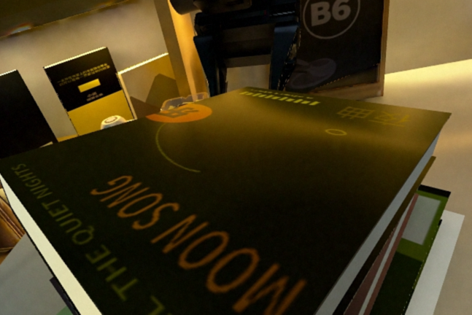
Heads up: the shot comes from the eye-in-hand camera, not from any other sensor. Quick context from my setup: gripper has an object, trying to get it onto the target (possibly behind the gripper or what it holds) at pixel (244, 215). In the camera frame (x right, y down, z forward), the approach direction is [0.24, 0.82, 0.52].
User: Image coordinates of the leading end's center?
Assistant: (241, 183)
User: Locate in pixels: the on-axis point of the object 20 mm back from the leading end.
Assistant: (242, 153)
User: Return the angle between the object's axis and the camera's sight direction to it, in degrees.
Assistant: 59
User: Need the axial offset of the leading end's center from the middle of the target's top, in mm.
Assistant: 27.2
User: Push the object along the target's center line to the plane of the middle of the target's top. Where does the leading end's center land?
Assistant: (247, 215)
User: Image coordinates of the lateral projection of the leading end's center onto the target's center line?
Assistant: (238, 183)
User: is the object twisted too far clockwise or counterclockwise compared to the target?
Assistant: clockwise
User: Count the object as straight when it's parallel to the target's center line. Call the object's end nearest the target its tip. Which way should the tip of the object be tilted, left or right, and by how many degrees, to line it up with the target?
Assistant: Right, 10 degrees
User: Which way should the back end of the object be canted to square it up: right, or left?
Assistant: It should be canted left.
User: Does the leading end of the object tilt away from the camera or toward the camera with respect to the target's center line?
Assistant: toward
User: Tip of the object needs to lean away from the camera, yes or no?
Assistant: Yes
